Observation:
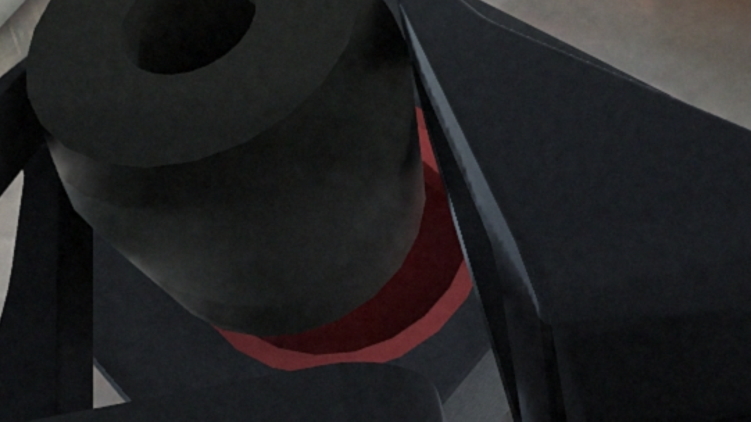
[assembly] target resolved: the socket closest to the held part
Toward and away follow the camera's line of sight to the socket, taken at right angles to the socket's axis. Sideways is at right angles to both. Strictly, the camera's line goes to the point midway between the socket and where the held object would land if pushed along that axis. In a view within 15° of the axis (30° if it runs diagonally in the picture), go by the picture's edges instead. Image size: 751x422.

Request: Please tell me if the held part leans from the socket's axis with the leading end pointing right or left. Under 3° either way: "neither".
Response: neither

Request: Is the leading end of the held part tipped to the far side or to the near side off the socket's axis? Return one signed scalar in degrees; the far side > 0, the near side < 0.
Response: -1

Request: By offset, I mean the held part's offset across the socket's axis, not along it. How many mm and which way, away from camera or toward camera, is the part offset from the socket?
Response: 3.3 mm toward the camera.

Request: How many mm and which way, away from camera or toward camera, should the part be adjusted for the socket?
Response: 3.3 mm away from the camera.
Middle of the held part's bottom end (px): (283, 199)
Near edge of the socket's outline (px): (394, 337)
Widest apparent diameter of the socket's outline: 275 px
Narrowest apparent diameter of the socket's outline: 239 px
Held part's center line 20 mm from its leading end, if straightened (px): (247, 135)
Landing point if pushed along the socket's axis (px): (310, 248)
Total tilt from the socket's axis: 1°
